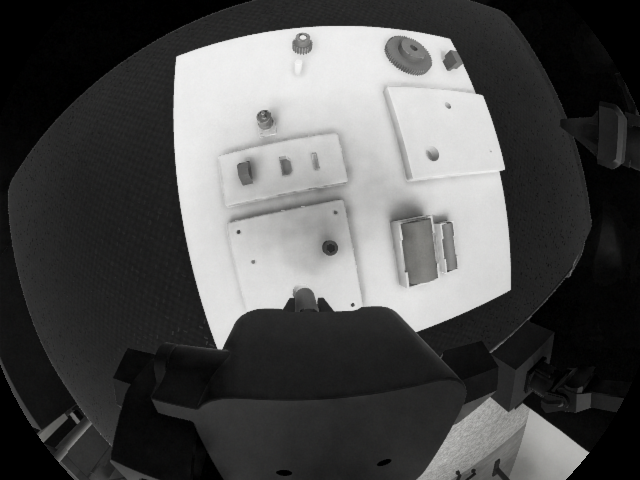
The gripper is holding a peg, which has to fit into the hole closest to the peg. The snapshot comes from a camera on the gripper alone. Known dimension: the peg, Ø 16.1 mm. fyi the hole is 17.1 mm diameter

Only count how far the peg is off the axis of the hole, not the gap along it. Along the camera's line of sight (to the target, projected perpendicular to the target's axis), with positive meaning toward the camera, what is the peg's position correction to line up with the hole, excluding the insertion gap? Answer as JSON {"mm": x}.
{"mm": -3.1}
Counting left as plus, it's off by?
-2.1 mm
